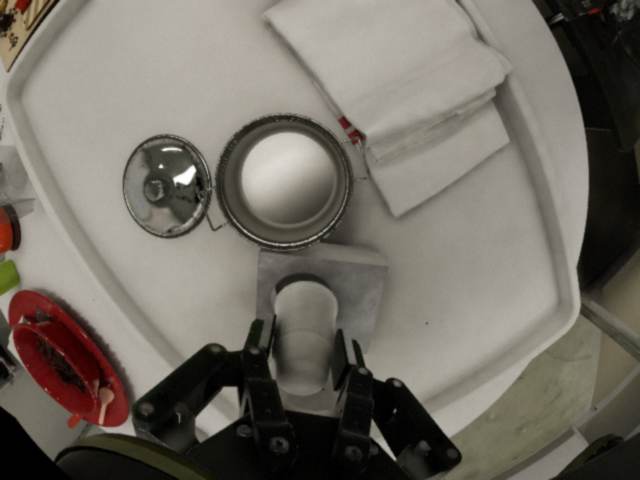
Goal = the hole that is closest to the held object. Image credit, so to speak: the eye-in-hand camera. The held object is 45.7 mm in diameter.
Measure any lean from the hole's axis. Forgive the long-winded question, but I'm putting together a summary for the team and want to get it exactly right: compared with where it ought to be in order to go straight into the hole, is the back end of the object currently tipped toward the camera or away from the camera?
Away
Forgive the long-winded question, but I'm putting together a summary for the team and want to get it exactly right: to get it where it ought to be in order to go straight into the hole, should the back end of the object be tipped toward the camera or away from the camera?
Toward
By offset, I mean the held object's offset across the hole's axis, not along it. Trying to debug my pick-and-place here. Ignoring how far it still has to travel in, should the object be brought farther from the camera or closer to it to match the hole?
Farther
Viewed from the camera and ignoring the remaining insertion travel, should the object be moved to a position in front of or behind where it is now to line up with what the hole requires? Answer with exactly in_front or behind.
behind
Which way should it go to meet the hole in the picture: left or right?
Left
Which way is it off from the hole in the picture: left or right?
Right
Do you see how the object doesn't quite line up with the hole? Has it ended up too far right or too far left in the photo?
It's ended up too far right.
